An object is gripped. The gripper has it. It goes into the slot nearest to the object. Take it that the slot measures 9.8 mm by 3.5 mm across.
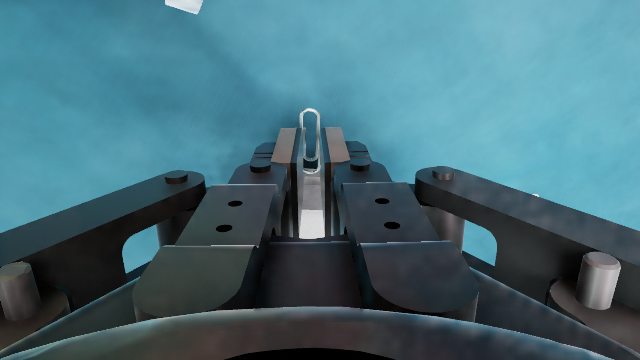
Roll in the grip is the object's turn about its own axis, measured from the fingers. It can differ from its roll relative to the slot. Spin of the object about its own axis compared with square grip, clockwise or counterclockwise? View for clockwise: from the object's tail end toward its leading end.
Clockwise
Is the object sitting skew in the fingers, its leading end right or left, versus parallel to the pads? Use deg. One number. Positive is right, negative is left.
-3
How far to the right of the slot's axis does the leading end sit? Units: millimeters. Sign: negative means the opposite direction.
-3.7
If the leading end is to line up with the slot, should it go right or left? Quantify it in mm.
Right, 3.7 mm
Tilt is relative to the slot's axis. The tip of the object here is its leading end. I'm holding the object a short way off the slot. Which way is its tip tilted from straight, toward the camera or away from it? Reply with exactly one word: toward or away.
toward
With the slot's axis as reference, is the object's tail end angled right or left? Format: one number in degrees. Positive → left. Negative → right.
13
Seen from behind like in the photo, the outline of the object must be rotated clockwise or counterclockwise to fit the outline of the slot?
counterclockwise
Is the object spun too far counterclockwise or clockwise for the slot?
Clockwise
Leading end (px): [309, 173]
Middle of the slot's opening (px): [317, 180]
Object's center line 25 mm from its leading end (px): [311, 116]
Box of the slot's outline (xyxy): [304, 176, 331, 185]
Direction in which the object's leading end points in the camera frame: [-0.04, 0.71, 0.71]
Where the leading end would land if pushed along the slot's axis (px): [307, 178]
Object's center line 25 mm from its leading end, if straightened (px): [327, 124]
